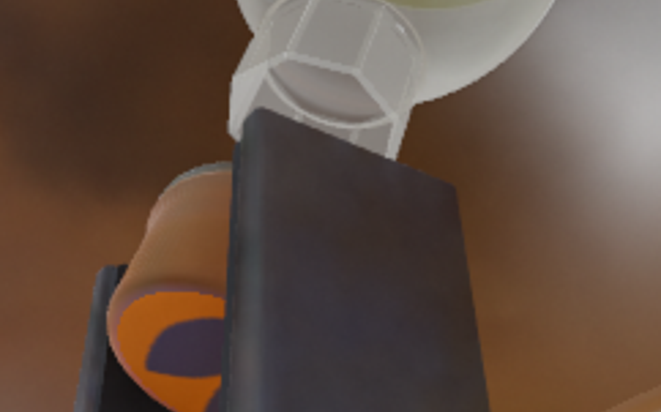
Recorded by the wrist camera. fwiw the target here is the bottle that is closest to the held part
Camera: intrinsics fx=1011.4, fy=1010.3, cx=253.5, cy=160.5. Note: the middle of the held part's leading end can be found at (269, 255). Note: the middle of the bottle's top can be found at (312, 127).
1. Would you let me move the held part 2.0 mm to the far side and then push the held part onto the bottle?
Not yet. That move goes the wrong way. Tilt the held part's back end 3° right, pivoting on its leading end. Shift the held part 2.0 mm to the near side. Then push it straight on.
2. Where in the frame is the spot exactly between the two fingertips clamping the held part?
(262, 237)
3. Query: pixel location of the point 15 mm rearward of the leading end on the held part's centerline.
(231, 337)
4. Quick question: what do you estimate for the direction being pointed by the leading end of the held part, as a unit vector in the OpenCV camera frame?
[0.33, -0.64, 0.70]
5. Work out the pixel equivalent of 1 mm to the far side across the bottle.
4.8
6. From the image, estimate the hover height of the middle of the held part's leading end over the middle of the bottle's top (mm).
24.8 mm
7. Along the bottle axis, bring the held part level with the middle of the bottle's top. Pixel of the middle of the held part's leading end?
(314, 138)
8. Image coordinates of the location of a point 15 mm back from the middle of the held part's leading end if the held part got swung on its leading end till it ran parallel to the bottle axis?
(236, 340)
